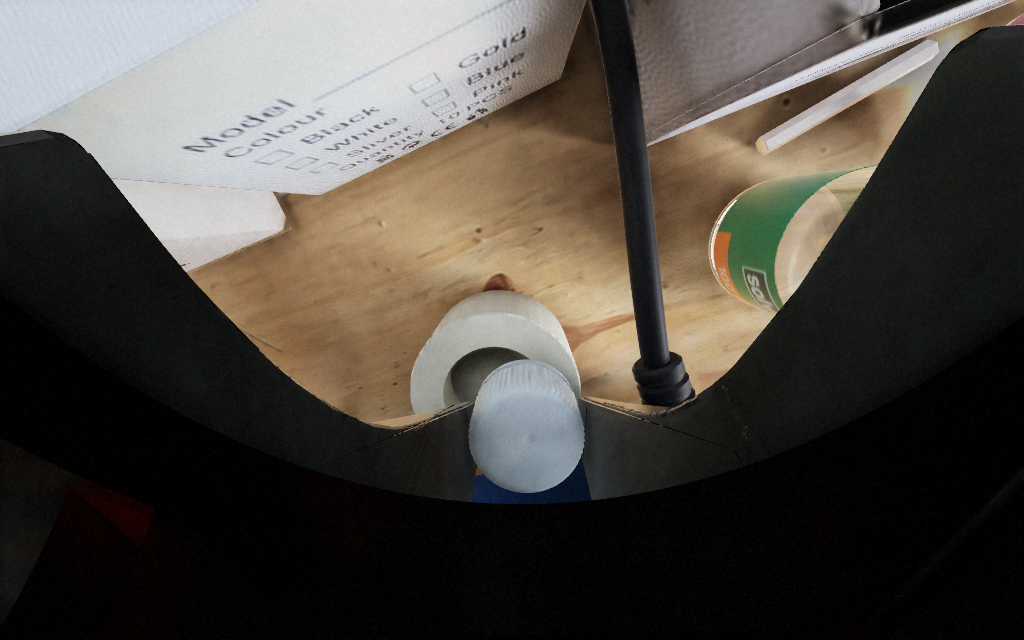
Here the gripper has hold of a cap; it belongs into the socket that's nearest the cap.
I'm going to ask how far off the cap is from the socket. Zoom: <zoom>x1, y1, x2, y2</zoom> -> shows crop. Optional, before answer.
<zoom>420, 250, 680, 510</zoom>
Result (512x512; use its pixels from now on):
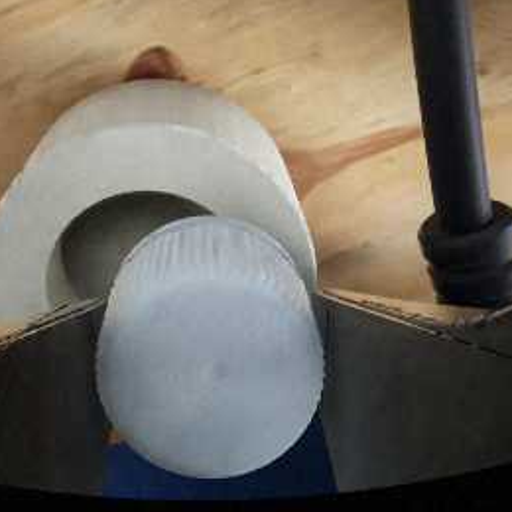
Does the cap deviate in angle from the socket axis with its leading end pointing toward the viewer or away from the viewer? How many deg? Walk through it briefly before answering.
If it were straight, the cap would be seen about 28° from end-on
It's seen about 23° from end-on
Its back end leans 28 - 23 = 5° toward the viewer, so its leading end points away from the viewer
Final answer: Away, 5°
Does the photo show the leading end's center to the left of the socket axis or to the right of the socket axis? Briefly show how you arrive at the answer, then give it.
Leading end at [208, 309], socket at [147, 287]
Gap along the axis ≈ 2.4 mm
Pushed straight in, it lands at [208, 302]
Its miss has a component of 60.8 px to the right
Scale that way ≈ 6.05 px/mm
Offset = 60.8 / 6.05 = 10.0 mm
Final answer: Right
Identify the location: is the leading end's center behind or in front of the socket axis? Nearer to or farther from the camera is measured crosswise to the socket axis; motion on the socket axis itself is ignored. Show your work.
Leading end at [208, 309], socket at [147, 287]
Gap along the axis ≈ 2.4 mm
Pushed straight in, it lands at [208, 302]
Its miss has a component of 12.4 px away from the viewer
Scale that way ≈ 5.49 px/mm
Offset = 12.4 / 5.49 = 2.3 mm
Final answer: Behind
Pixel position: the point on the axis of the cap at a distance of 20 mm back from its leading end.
[209, 367]
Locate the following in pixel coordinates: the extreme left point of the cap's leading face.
[110, 304]
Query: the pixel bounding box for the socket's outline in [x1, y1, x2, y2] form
[45, 190, 250, 377]
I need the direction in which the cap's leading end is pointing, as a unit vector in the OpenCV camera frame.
[0.03, -0.18, 0.98]
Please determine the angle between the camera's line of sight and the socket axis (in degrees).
27°
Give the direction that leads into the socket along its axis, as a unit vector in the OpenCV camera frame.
[0.02, -0.27, 0.96]
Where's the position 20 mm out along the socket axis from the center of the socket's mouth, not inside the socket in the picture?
[139, 351]
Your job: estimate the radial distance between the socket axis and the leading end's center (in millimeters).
10.3 mm
